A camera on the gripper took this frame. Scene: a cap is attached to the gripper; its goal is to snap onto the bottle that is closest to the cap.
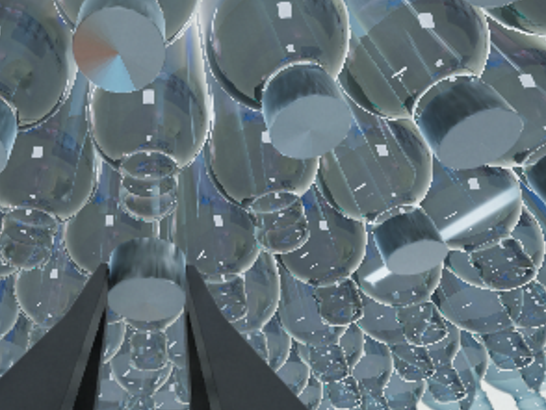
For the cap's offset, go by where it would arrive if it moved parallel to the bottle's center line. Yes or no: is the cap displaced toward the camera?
No

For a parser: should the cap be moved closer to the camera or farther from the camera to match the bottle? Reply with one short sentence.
It should be moved closer to the camera.
